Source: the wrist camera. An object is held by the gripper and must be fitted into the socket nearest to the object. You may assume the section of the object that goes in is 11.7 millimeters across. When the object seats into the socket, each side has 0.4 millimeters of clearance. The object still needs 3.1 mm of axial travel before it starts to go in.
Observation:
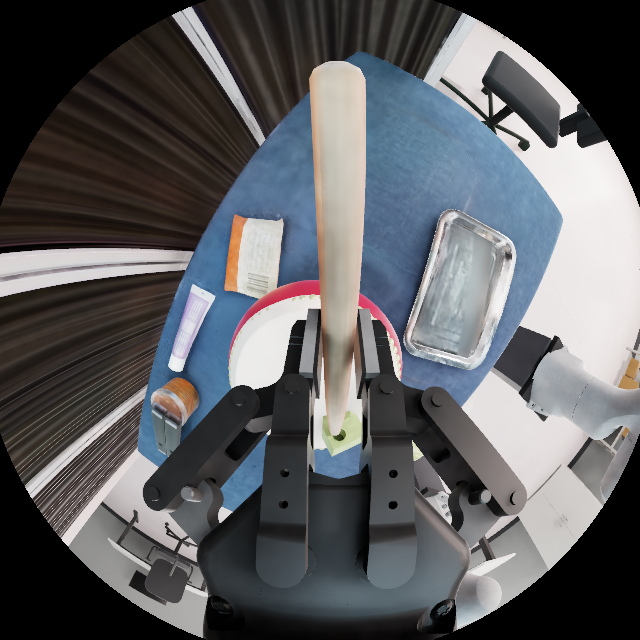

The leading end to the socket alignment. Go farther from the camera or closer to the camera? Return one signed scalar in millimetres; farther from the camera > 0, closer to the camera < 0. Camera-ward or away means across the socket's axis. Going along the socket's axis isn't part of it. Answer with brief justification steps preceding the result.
Leading end at x=335, y=431, socket at x=339, y=434
Gap along the axis ≈ 3.1 mm
Pushed straight in, it lands at x=334, y=432
Its miss has a component of 1.2 px farther from the camera
Scale that way ≈ 1.0 px/mm
Offset = 1.2 / 1.0 = 1.2 mm
=> -1.2
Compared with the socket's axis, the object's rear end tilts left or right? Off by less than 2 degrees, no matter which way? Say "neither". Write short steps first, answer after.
Leading end at x=335, y=431
50 mm back along its center line: x=336, y=408
If it were straight, that would be at x=339, y=411
The difference has a component of 4.4 px left
At about 1.35 px/mm, that's 4.4 / 1.35 = 3.3 mm
Its rear end leans asin(3.3 / 50) = 4° that way, so its leading end points right
=> left
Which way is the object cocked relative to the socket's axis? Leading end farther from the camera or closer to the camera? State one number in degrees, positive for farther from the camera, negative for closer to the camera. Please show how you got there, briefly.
Leading end at x=335, y=431
50 mm back along its center line: x=336, y=408
If it were straight, that would be at x=339, y=411
The difference has a component of 2.1 px farther from the camera
At about 1.23 px/mm, that's 2.1 / 1.23 = 1.7 mm
Its rear end leans asin(1.7 / 50) = 2° that way, so its leading end points closer to the camera
=> -2
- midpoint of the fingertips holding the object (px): x=338, y=332
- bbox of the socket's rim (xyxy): [332, 428, 345, 440]
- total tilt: 4 degrees
